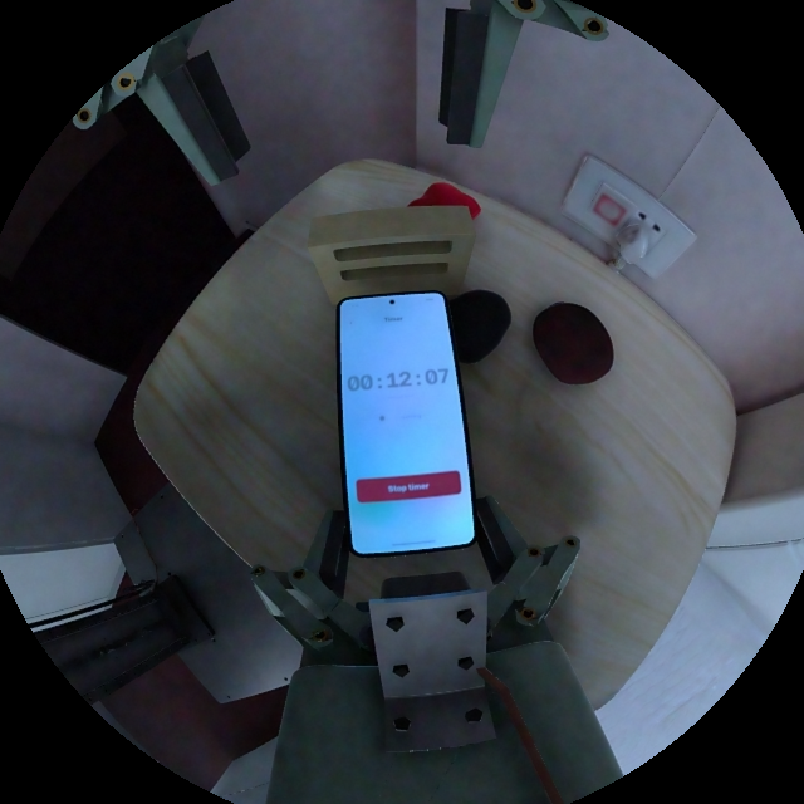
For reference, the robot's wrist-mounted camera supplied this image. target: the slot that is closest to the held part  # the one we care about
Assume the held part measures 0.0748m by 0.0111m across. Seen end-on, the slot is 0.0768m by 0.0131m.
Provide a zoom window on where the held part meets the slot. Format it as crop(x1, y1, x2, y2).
crop(150, 250, 560, 660)
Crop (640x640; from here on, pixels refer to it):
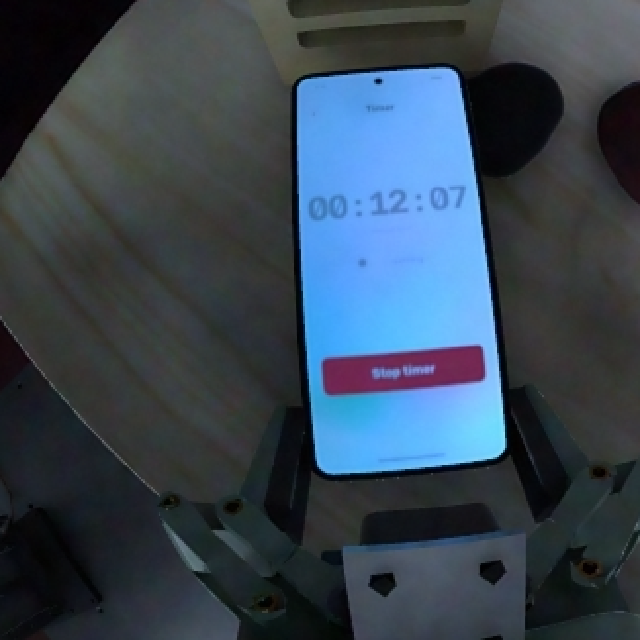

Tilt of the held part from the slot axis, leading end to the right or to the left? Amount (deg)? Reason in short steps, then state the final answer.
Leading end at (377, 71)
50 mm back along its center line: (386, 177)
If it were straight, that would be at (385, 178)
The difference has a component of 1.2 px to the right
At about 2.54 px/mm, that's 1.2 / 2.54 = 0.5 mm
Its back end leans asin(0.5 / 50) = 1° that way, so its leading end points to the left
Answer: 1° left

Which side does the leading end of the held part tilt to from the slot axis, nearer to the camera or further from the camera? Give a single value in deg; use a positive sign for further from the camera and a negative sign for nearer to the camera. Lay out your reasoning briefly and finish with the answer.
If it were straight, the held part would be seen about 57° from end-on
It's seen about 56° from end-on
Its back end leans 57 - 56 = 1° nearer to the camera, so its leading end points further from the camera
Answer: 1

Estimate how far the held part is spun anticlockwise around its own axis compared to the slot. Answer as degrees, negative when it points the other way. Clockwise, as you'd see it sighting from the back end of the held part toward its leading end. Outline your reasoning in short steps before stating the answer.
Across its leading end, its midline runs from (301, 79) to (452, 67)
Matched to the slot, that would run from (301, 80) to (452, 66)
So it's rolled about 1° clockwise
Answer: -1

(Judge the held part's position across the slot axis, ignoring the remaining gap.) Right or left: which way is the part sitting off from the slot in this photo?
left

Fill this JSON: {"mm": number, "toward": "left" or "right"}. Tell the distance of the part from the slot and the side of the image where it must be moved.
{"mm": 3.6, "toward": "right"}
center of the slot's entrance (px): (382, 32)
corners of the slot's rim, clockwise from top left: (295, 32), (467, 19), (463, 36), (301, 49)
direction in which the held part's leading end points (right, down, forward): [-0.09, -0.97, 0.24]
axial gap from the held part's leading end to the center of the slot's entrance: 21.5 mm
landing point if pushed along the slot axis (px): (374, 33)
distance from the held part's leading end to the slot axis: 3.6 mm
